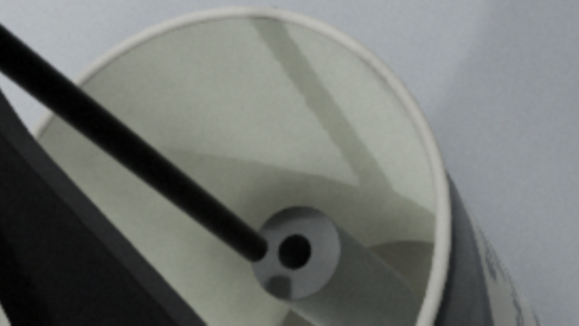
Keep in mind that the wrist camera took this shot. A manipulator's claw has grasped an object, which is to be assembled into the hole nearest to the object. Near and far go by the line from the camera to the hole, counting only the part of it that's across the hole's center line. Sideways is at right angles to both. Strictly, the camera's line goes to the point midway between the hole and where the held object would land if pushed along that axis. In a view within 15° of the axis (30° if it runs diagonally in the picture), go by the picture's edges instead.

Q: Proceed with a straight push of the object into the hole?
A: Not yet. Tilt the object's back end 3° further from the camera, pivoting on its leading end. Shift the object 3.4 mm toward the top of the picture. Then slide it straight in.
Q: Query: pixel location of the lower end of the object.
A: [254, 247]
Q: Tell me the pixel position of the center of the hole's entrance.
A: [294, 251]
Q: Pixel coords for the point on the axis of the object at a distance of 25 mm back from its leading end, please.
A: [187, 195]
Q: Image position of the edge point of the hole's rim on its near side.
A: [308, 261]
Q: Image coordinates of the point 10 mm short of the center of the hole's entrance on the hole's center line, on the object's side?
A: [268, 232]
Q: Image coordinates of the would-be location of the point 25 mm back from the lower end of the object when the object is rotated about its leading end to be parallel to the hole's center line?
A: [179, 194]
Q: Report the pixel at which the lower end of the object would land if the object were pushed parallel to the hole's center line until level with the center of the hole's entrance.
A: [283, 268]
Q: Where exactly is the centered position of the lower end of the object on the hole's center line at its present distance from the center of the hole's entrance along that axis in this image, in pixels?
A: [265, 230]
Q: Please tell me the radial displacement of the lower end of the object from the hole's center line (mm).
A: 3.4
